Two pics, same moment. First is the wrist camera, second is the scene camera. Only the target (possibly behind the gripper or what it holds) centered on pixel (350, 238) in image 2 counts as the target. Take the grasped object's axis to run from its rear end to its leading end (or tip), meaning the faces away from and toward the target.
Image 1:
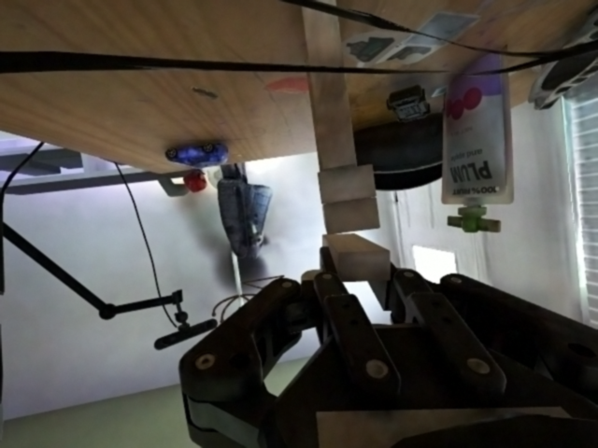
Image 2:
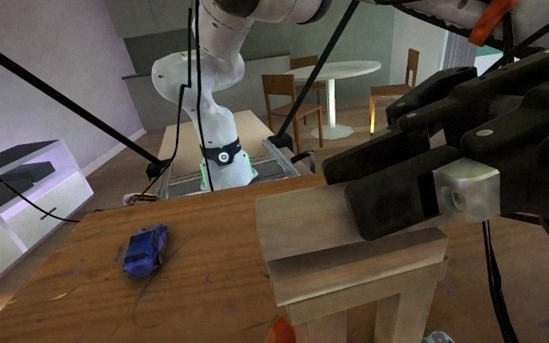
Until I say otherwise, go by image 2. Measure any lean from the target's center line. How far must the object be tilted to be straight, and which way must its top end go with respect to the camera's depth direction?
5 degrees, top end toward the camera

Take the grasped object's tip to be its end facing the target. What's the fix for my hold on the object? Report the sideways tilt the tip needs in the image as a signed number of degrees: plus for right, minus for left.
-4°

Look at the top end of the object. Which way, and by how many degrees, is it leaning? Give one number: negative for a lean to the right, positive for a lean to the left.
+4°

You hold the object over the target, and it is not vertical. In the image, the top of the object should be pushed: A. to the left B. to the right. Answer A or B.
B

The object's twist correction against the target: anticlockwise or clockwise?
The twist correction is anticlockwise.

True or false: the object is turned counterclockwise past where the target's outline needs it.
False
